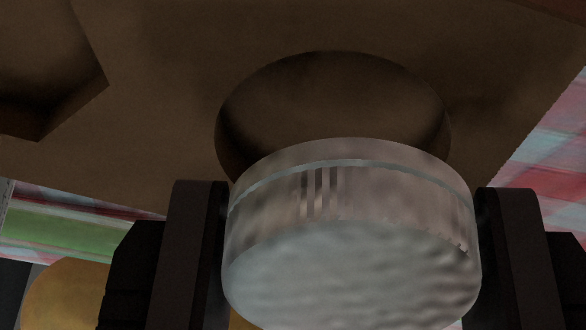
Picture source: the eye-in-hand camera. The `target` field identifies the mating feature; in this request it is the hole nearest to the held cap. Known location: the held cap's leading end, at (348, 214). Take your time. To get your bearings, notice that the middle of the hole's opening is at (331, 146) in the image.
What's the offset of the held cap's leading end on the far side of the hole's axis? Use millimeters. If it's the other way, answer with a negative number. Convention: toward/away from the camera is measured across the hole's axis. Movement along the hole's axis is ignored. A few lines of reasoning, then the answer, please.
Leading end at (348, 214), hole at (331, 146)
Gap along the axis ≈ 15.1 mm
Pushed straight in, it lands at (346, 143)
Its miss has a component of 2.5 px to the near side
Scale that way ≈ 4.43 px/mm
Offset = 2.5 / 4.43 = 0.6 mm
Answer: -0.6
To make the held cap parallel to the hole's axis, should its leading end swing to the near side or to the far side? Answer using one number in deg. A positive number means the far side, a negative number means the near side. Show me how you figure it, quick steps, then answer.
If it were straight, the held cap would be seen about 50° from end-on
It's seen about 56° from end-on
Its back end leans 56 - 50 = 6° to the far side, so its leading end points to the near side
Answer: 6
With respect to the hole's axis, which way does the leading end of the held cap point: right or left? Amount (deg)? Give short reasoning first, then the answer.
Leading end at (348, 214)
10 mm back along its center line: (349, 275)
If it were straight, that would be at (350, 270)
The difference has a component of 1.2 px left
At about 7.3 px/mm, that's 1.2 / 7.3 = 0.2 mm
Its back end leans asin(0.2 / 10) = 1° that way, so its leading end points right
Answer: right, 1°
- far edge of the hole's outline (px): (333, 221)
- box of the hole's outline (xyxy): [214, 50, 451, 221]
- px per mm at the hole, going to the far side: 4.4
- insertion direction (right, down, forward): [0.03, -0.72, 0.70]
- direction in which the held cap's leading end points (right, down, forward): [0.04, -0.79, 0.62]
